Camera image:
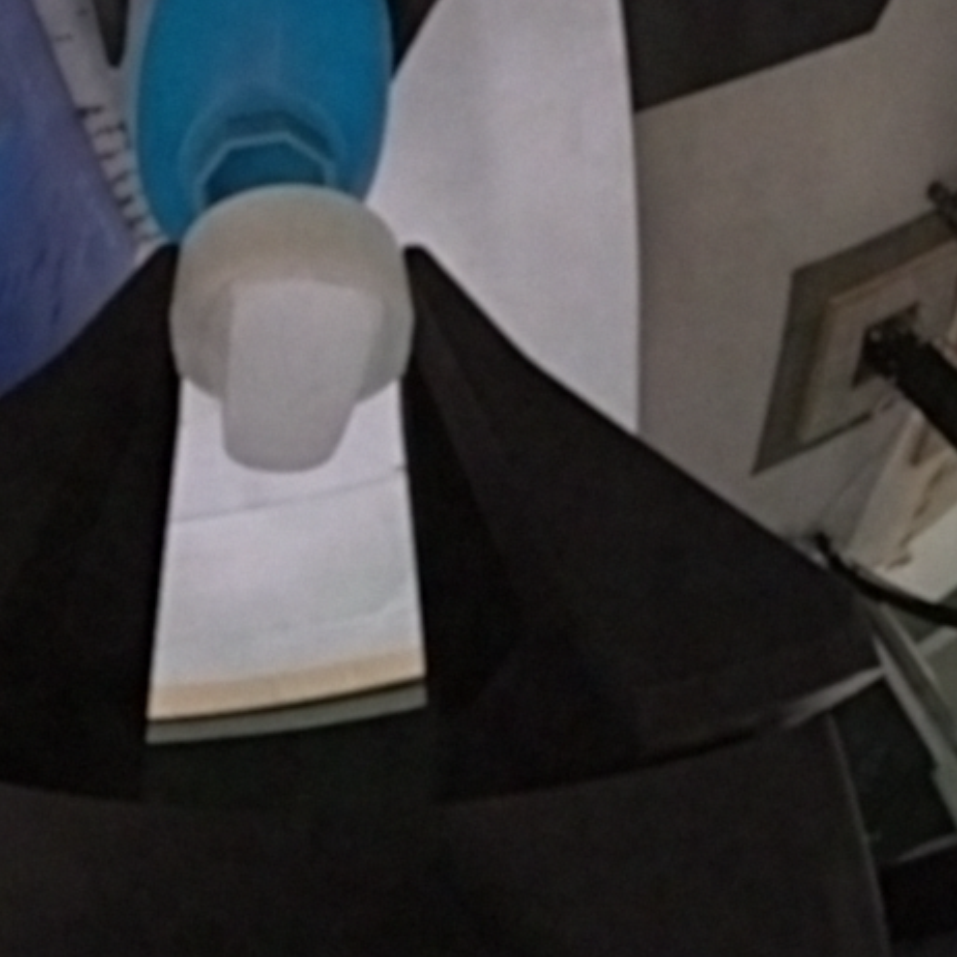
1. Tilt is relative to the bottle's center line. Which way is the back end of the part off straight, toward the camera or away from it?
Away from the camera, by 12°.
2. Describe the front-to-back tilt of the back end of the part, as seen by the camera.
Leaning away from the camera
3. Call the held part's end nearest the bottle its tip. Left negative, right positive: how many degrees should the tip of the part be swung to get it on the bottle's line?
-5°
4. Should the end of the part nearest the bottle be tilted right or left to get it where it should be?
left
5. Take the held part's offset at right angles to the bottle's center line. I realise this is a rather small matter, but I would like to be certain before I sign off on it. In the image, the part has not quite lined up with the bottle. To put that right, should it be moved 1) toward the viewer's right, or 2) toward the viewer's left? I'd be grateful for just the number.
2
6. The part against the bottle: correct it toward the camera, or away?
away
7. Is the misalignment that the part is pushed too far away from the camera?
No
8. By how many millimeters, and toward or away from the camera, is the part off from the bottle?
2.5 mm toward the camera.
